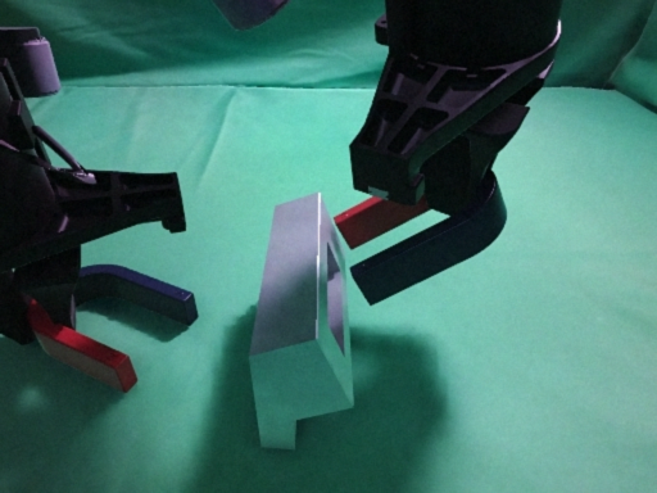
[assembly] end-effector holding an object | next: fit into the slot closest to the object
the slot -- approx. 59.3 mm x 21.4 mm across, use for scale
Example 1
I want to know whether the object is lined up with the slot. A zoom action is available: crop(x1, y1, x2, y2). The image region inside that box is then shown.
crop(270, 120, 540, 390)
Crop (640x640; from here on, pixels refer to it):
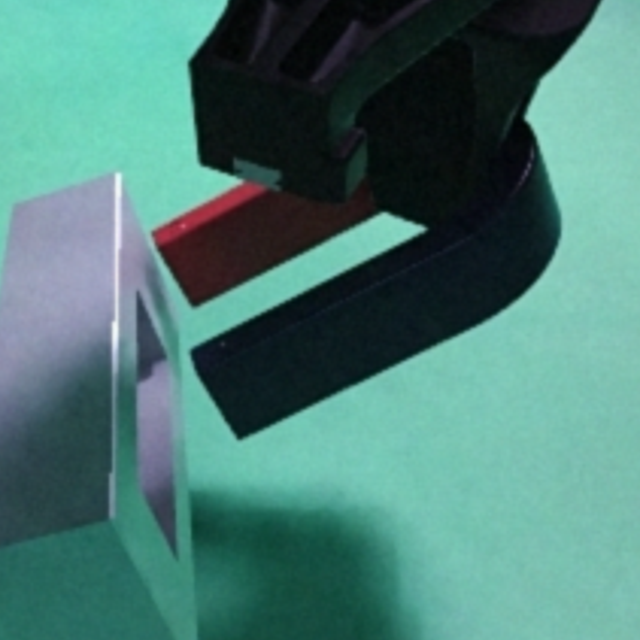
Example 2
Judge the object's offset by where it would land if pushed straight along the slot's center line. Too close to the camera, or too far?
Too far.
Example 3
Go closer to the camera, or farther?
Closer.
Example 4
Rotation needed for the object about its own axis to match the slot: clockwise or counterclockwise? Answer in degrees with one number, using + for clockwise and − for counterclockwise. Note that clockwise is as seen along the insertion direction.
0
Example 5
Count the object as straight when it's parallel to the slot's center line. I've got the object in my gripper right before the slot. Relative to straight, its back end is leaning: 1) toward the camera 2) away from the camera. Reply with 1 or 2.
2
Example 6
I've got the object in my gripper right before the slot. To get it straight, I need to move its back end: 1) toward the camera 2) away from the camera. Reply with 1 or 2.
1
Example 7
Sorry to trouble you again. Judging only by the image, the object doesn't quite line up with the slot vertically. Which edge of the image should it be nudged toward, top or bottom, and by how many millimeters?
Bottom, 15 mm
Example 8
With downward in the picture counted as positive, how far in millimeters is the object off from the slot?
-15 mm
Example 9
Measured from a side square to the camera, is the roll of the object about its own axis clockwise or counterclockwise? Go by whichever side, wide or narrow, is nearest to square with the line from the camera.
counterclockwise
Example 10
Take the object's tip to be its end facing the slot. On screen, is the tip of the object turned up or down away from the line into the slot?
down
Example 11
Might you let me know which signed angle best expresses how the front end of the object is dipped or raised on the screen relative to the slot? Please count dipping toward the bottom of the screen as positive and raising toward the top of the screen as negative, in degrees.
+11°
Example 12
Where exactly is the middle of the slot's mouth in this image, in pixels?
(155, 413)
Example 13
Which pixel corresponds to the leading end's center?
(189, 328)
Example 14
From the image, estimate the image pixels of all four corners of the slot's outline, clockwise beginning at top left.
(136, 285), (168, 358), (178, 564), (138, 485)
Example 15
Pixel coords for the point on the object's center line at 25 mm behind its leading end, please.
(293, 276)
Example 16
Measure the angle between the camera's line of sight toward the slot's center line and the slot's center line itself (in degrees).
78
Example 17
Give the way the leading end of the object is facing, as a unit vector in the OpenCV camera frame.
[-0.88, 0.45, 0.15]
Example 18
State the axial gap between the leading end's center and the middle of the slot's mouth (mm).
8
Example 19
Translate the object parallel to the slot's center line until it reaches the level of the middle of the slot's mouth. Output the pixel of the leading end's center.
(154, 338)
